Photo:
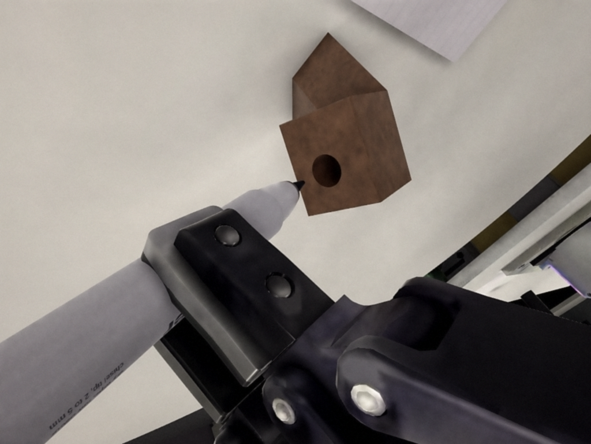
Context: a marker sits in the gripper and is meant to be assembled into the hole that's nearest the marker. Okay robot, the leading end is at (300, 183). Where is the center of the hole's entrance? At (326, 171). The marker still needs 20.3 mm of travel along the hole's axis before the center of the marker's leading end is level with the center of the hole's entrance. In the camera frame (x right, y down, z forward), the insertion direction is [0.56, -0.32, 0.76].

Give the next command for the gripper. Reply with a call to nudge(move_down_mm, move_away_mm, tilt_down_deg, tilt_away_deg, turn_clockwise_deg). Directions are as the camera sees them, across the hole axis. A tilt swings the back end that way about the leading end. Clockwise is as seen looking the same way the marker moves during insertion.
nudge(-0.5, 0.3, -7, 3, 0)

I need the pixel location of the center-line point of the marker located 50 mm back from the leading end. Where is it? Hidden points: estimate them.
(216, 246)

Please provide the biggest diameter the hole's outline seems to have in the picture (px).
34 px

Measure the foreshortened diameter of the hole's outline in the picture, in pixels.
28 px

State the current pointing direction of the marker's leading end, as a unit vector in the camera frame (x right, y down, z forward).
[0.46, -0.42, 0.78]

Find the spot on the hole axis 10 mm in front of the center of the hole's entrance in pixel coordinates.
(313, 176)

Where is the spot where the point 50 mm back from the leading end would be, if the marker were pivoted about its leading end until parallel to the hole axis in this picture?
(198, 228)

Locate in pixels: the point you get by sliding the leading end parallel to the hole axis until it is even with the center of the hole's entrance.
(327, 171)
